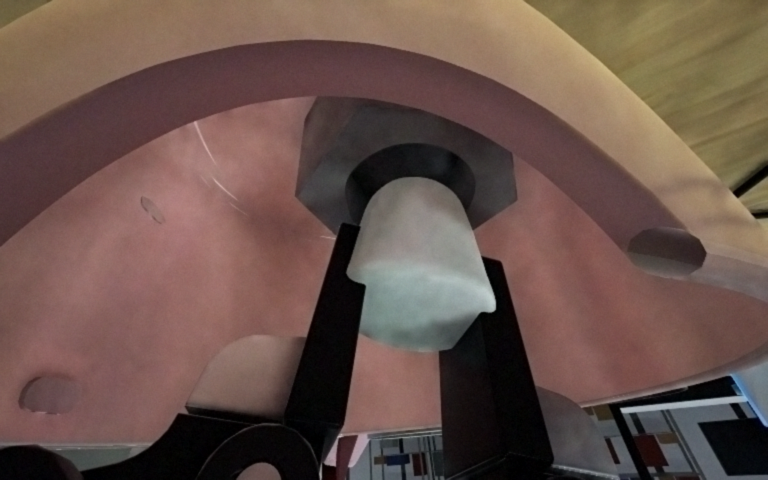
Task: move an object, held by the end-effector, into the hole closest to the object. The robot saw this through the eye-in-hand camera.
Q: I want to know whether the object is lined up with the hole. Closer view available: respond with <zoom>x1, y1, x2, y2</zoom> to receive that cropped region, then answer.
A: <zoom>260, 90, 580, 410</zoom>
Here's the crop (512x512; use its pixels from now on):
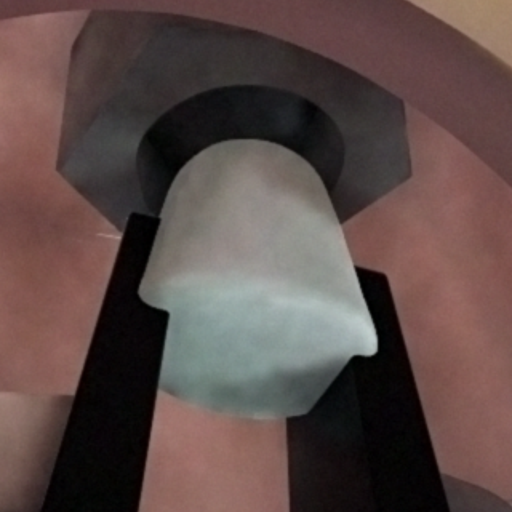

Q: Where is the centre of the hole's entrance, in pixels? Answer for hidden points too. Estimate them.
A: [242, 175]

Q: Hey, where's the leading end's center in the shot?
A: [247, 212]

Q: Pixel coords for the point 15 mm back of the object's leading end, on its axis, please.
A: [246, 278]

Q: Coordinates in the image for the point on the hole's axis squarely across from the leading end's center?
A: [247, 201]

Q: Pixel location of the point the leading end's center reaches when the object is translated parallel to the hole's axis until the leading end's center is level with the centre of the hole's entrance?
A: [243, 187]

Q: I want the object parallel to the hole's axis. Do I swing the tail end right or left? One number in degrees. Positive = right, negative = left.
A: +6

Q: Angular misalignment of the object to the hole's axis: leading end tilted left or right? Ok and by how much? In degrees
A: 6 deg right

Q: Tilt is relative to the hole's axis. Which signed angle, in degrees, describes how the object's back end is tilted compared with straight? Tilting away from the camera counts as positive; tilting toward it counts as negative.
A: -16°

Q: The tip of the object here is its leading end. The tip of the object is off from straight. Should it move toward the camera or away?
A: toward

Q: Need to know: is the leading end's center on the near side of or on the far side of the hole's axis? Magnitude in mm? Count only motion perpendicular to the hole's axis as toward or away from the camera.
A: 2.9 mm to the far side

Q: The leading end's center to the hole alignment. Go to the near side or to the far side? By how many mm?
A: 2.9 mm to the near side

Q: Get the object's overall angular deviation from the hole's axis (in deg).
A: 17
